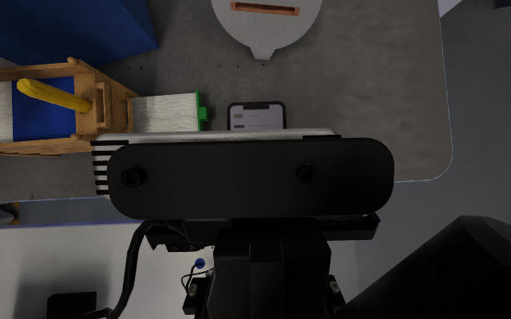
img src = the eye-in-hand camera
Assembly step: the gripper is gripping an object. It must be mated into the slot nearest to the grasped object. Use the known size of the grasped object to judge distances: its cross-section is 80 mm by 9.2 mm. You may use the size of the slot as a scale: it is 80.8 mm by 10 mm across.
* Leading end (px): (256, 102)
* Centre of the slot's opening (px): (264, 8)
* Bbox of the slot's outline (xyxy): [235, 2, 295, 14]
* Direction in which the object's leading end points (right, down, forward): [-0.03, -1.00, 0.05]
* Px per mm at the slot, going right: 0.7
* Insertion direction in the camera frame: [0.09, -1.00, 0.04]
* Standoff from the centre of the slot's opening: 127.4 mm
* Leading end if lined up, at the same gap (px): (256, 100)
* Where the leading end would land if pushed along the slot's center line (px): (264, 12)
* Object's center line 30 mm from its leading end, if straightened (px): (254, 124)
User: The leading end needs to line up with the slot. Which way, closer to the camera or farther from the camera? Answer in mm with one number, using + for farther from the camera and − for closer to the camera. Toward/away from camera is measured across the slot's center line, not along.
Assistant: -4.6
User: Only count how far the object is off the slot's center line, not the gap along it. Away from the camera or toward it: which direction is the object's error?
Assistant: Away from the camera.
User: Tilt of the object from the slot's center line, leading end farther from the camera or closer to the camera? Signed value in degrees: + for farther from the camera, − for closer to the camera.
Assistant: +1.1
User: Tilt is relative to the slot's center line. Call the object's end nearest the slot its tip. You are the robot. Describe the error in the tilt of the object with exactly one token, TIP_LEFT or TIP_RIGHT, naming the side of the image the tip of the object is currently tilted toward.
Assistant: TIP_LEFT
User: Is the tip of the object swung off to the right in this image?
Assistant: No.
